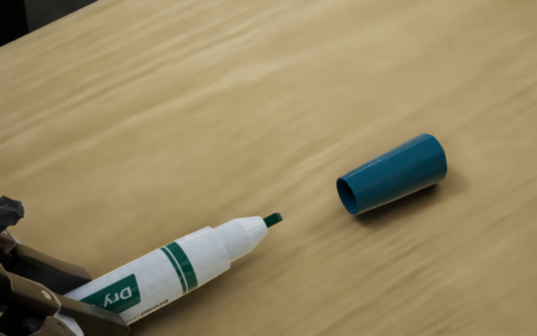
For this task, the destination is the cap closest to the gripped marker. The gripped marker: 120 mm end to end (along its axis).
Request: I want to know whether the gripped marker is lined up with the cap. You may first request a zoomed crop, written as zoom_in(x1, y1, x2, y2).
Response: zoom_in(190, 100, 400, 310)
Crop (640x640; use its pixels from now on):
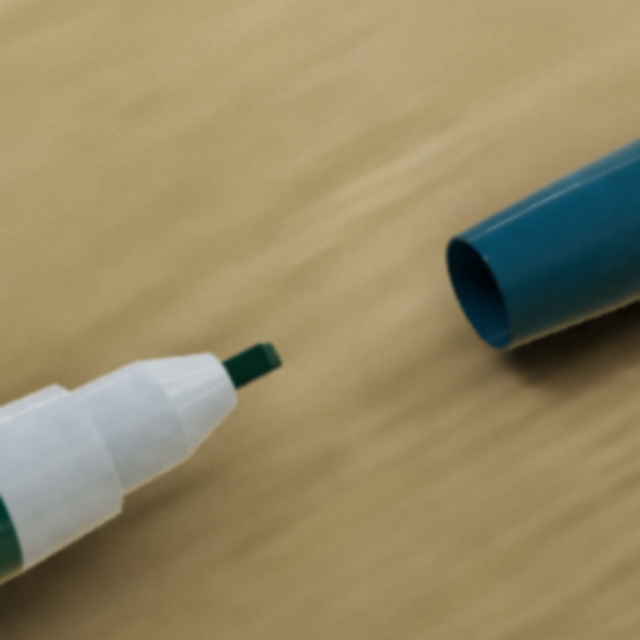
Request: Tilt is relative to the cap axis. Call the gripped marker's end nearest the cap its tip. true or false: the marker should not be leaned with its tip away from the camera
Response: false
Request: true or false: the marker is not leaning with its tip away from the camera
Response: true
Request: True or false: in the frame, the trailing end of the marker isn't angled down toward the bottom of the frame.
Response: False
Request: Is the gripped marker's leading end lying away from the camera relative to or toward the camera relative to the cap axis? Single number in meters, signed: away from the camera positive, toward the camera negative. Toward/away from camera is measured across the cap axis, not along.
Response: -0.0029
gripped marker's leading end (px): (279, 350)
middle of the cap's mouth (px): (478, 293)
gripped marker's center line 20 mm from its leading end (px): (120, 431)
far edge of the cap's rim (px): (459, 302)
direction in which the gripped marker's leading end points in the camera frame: [0.85, -0.43, 0.29]
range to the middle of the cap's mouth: 68.9 cm
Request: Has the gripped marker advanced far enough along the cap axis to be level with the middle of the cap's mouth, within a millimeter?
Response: no
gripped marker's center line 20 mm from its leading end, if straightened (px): (119, 424)
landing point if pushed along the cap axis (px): (474, 261)
